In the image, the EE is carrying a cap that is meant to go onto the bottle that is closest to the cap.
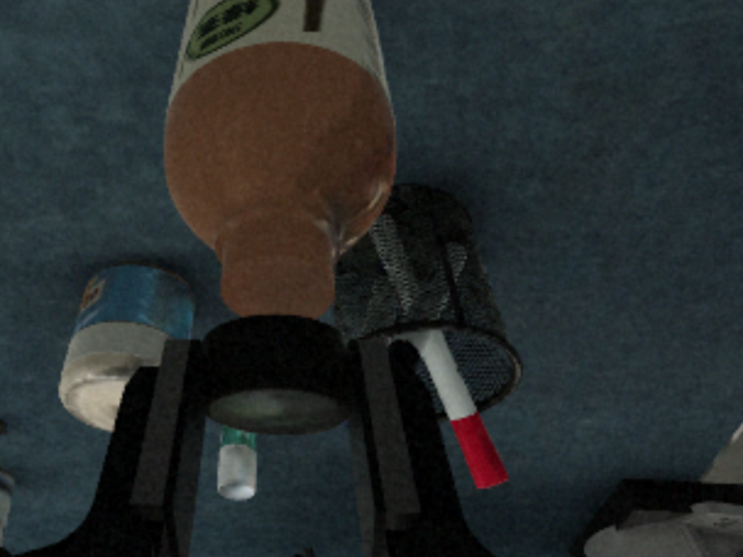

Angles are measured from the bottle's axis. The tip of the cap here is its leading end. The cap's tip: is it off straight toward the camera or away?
Toward, by 9°.

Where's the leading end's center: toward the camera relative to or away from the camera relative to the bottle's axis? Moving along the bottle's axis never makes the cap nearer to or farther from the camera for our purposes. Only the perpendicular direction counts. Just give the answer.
toward

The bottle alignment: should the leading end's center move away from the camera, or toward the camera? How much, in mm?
away, 2.9 mm
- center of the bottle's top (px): (277, 293)
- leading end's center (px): (274, 342)
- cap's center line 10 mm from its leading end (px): (274, 391)
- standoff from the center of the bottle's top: 14.6 mm
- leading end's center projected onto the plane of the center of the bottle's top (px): (275, 285)
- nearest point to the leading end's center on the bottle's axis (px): (277, 350)
